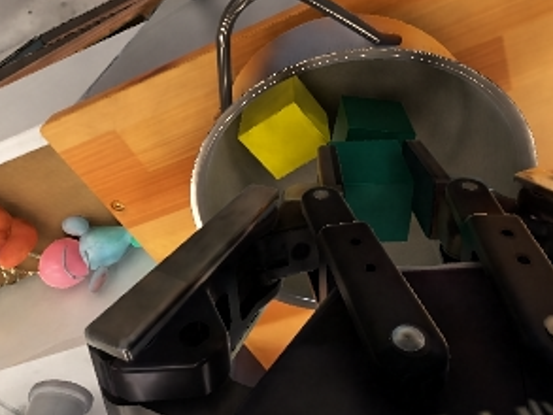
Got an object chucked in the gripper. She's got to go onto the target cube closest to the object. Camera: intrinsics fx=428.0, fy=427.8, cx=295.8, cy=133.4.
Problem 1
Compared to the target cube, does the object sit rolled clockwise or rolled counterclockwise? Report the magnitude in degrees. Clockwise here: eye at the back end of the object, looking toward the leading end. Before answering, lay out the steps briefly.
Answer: Across its leading end, its midline runs from (326,170) to (394,167)
Matched to the target cube, that would run from (326,166) to (393,172)
So it's rolled about 9° counterclockwise
=> counterclockwise, 9°

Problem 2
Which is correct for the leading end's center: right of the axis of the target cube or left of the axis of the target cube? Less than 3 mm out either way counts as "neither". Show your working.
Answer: Leading end at (360,169), target cube at (375,158)
Gap along the axis ≈ 4.4 mm
Pushed straight on, it lands at (358,163)
Its miss has a component of 16.9 px left
Scale that way ≈ 2.31 px/mm
Offset = 16.9 / 2.31 = 7.3 mm
=> left

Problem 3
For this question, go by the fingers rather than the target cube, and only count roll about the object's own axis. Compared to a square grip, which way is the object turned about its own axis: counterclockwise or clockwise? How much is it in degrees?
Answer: clockwise, 1°

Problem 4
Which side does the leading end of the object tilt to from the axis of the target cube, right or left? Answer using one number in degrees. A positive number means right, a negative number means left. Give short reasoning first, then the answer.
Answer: Leading end at (360,169)
20 mm back along its center line: (368,199)
If it were straight, that would be at (367,200)
The difference has a component of 1.7 px right
At about 2.58 px/mm, that's 1.7 / 2.58 = 0.7 mm
Its back end leans asin(0.7 / 20) = 2° that way, so its leading end points left
=> -2
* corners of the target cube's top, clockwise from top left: (348,126), (417,134), (398,187), (335,181)
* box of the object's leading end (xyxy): [325, 138, 397, 197]
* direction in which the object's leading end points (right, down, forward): [-0.04, -0.51, 0.86]
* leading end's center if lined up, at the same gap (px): (376,165)
